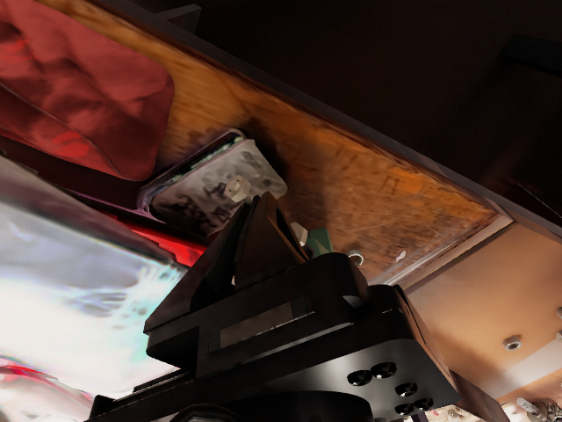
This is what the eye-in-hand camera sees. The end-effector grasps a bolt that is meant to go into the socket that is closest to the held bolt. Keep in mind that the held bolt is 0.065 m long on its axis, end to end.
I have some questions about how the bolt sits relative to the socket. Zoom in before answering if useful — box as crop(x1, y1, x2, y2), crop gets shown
crop(190, 190, 330, 330)
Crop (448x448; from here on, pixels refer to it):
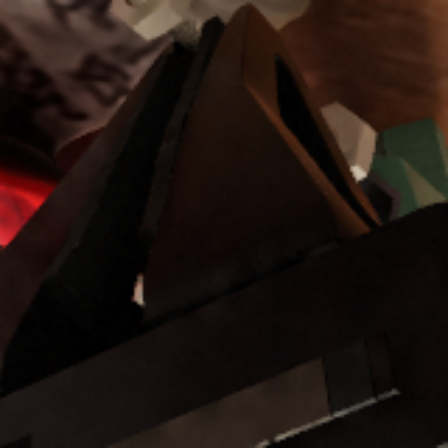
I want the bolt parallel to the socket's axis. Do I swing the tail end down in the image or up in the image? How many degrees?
down, 5°
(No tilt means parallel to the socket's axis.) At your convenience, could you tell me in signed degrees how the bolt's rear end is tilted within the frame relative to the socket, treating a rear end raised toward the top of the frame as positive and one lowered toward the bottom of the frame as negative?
+5°
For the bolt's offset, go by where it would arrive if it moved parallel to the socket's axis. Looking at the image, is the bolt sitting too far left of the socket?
No
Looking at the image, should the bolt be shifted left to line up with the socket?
Yes
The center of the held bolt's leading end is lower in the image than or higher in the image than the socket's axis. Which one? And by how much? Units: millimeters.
higher, 5.5 mm
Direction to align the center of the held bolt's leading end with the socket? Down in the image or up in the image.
down
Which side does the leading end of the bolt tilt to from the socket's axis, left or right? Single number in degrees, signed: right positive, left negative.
+4
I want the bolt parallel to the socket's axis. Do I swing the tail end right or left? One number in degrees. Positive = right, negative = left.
+4
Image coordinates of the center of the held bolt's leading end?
(340, 154)
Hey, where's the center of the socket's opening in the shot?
(355, 216)
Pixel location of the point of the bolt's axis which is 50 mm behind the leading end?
(195, 32)
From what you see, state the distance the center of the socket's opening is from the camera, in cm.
22.0 cm
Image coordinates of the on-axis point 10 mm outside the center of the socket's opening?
(336, 202)
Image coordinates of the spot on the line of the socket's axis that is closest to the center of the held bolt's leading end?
(312, 185)
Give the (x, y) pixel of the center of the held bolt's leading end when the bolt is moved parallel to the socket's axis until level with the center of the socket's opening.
(380, 187)
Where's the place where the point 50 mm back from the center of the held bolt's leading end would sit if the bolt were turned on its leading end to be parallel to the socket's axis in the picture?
(213, 50)
